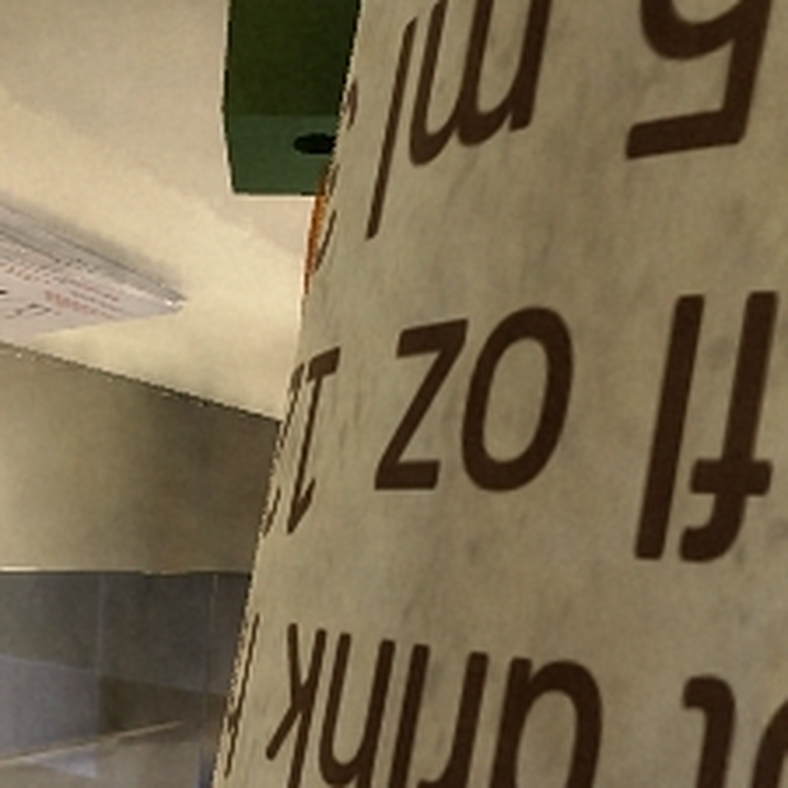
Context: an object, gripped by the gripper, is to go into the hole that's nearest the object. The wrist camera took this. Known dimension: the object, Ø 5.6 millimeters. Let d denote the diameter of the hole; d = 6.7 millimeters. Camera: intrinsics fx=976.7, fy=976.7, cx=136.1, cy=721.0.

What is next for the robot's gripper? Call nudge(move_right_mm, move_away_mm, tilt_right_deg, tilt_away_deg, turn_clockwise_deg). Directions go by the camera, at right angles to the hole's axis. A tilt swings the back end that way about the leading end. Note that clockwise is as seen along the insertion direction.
nudge(-2.6, -1.8, 0, -6, 0)
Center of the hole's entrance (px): (317, 144)
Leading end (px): (335, 163)
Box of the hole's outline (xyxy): [291, 134, 342, 154]
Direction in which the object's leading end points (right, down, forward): [0.04, -0.96, -0.29]
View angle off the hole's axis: 70°
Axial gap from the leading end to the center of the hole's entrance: 1.6 mm
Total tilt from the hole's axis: 6°
